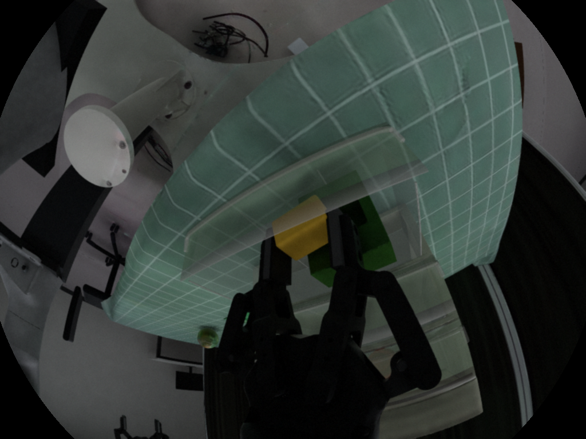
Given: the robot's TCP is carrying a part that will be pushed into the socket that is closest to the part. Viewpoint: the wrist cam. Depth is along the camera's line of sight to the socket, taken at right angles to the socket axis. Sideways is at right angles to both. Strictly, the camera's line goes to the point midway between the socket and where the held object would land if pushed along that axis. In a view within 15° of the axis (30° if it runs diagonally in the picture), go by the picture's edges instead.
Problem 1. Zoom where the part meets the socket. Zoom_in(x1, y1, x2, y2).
zoom_in(230, 140, 400, 310)
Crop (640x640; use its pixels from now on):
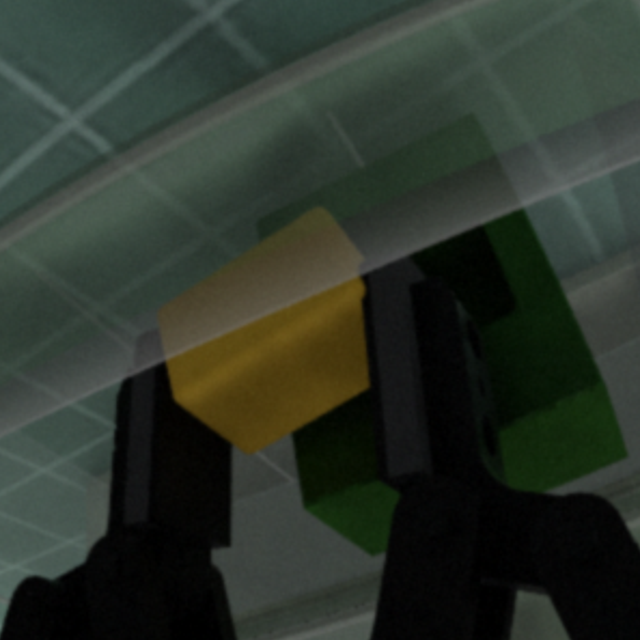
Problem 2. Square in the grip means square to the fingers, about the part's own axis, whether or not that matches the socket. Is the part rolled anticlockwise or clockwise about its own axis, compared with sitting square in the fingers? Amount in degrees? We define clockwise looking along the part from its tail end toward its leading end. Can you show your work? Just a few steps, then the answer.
Across its leading end, its midline runs from (236, 413) to (399, 316)
Square in the fingers, that would run from (234, 388) to (405, 342)
So it's rolled about 19° anticlockwise
Final answer: Anticlockwise, 19°
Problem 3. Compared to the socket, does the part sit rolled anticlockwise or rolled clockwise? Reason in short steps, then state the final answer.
Across its leading end, its midline runs from (236, 413) to (399, 316)
Matched to the socket, that would run from (234, 403) to (403, 327)
So it's rolled about 8° anticlockwise
Final answer: Anticlockwise
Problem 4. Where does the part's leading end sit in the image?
(315, 366)
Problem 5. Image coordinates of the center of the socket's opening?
(410, 303)
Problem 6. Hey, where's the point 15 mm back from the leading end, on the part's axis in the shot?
(274, 325)
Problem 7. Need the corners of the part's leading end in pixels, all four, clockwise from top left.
(224, 370), (378, 276), (421, 361), (249, 460)
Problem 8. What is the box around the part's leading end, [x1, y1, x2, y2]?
[224, 276, 421, 460]
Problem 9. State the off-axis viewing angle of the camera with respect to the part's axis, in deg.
41°
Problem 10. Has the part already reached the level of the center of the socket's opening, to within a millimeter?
No
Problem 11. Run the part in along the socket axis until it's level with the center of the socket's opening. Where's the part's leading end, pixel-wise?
(326, 377)
